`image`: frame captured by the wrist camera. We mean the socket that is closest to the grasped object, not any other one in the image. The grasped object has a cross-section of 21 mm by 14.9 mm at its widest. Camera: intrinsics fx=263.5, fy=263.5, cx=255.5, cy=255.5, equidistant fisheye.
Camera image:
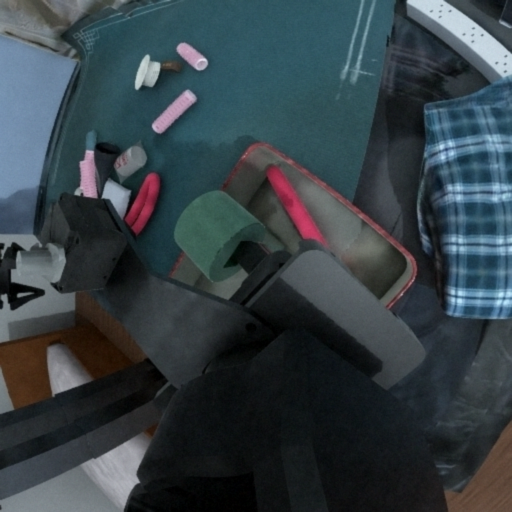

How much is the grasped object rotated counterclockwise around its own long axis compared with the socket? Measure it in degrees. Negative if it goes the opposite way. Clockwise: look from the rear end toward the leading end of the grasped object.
-4
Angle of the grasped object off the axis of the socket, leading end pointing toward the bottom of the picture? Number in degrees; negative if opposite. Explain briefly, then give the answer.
Leading end at [246, 247]
10 mm back along its center line: [255, 257]
If it were straight, that would be at [255, 256]
The difference has a component of 1.1 px toward the bottom of the picture
At about 1.36 px/mm, that's 1.1 / 1.36 = 0.8 mm
Its rear end leans asin(0.8 / 10) = 5° that way, so its leading end points toward the top of the picture
So: -5
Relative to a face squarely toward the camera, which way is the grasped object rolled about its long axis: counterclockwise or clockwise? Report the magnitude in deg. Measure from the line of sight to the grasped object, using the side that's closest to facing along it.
counterclockwise, 19 degrees
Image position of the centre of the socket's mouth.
[238, 254]
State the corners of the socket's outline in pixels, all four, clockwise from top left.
[240, 240], [254, 240], [236, 265], [222, 268]
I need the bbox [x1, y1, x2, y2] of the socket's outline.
[222, 240, 254, 268]
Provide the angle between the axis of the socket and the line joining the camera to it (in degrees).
68 degrees
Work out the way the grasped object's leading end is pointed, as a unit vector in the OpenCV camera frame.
[-0.64, -0.70, 0.31]
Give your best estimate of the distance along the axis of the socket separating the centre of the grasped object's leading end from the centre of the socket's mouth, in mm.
1.0 mm
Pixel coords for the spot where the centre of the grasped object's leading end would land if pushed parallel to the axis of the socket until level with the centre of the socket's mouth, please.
[245, 246]
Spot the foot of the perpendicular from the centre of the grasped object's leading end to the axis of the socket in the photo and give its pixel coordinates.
[239, 255]
